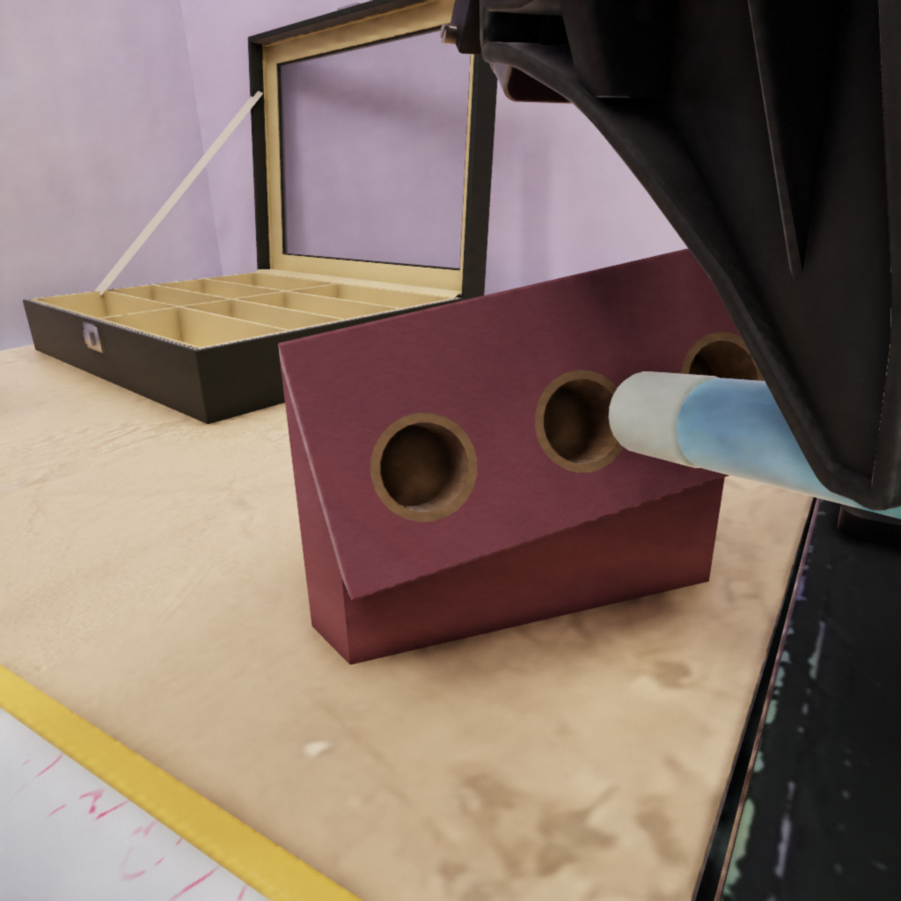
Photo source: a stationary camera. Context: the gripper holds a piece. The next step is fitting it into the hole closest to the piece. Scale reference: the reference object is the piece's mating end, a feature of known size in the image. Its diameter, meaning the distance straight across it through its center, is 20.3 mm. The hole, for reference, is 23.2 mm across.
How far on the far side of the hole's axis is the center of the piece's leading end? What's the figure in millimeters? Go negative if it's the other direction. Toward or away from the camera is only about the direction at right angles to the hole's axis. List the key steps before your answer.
Leading end at x=639, y=411, hole at x=583, y=421
Gap along the axis ≈ 17.7 mm
Pushed straight in, it lands at x=606, y=415
Its miss has a component of 24.0 px farther from the camera
Scale that way ≈ 3.31 px/mm
Offset = 24.0 / 3.31 = 7.3 mm
Answer: 7.3

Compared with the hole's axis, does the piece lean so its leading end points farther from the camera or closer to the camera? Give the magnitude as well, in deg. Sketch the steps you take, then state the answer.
If it were straight, the piece would be seen about 30° from end-on
It's seen about 37° from end-on
Its tail end leans 37 - 30 = 7° farther from the camera, so its leading end points closer to the camera
Answer: closer, 7°

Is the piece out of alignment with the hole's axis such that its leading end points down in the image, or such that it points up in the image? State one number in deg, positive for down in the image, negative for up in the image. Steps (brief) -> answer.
Leading end at x=639, y=411
30 mm back along its center line: x=728, y=426
If it were straight, that would be at x=714, y=403
The difference has a component of 24.5 px down in the image
At about 4.79 px/mm, that's 24.5 / 4.79 = 5.1 mm
Its tail end leans asin(5.1 / 30) = 10° that way, so its leading end points up in the image
Answer: -10
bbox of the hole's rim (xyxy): [543, 379, 621, 463]
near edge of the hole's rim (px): x=543, y=425
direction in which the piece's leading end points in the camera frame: [-0.36, -0.16, 0.92]
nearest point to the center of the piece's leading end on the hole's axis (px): x=613, y=418
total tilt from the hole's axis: 12°
